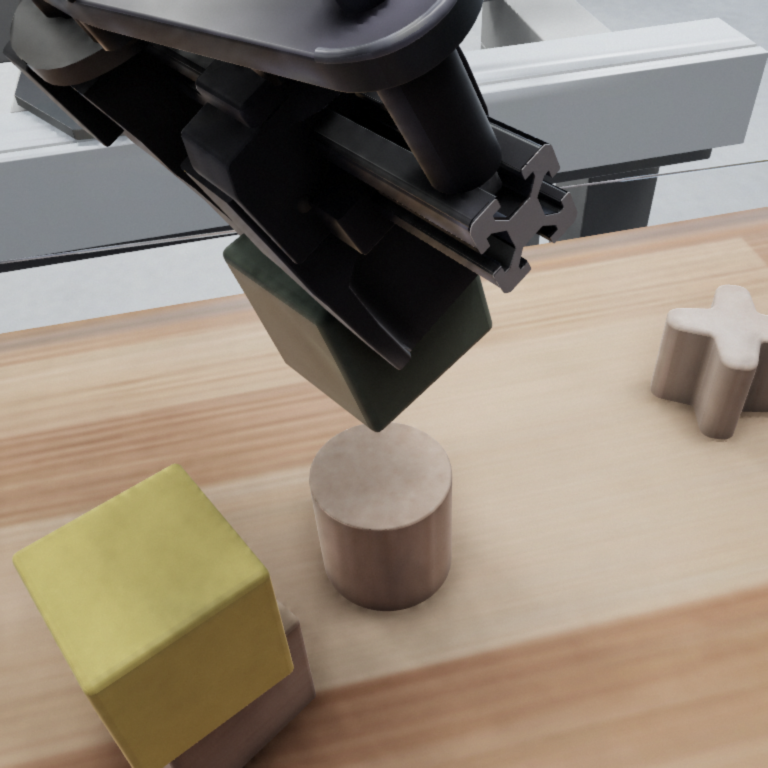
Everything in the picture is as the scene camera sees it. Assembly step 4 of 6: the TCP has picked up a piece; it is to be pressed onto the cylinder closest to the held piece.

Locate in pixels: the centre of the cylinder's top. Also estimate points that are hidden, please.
(380, 472)
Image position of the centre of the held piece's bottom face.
(386, 344)
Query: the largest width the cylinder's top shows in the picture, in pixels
144
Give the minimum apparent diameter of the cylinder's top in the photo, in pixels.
108
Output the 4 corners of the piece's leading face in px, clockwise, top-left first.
(282, 362), (395, 264), (497, 325), (376, 438)
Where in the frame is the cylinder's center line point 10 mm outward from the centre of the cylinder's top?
(377, 437)
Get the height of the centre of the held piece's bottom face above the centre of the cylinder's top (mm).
32
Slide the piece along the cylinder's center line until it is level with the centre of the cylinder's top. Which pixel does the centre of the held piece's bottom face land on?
(393, 464)
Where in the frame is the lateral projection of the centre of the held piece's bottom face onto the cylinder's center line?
(371, 352)
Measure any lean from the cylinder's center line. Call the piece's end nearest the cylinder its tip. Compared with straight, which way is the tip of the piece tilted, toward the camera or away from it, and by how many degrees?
Away from the camera, 8°
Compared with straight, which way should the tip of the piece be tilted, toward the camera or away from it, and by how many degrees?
Toward the camera, 8°
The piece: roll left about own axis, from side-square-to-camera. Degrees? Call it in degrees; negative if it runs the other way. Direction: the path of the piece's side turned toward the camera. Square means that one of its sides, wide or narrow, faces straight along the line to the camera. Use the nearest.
-23
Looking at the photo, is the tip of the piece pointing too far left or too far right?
It's pointing too far right.
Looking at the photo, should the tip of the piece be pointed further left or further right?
It should be pointed further left.
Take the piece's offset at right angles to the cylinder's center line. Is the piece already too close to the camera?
No
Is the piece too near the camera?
No
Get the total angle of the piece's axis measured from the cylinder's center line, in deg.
16
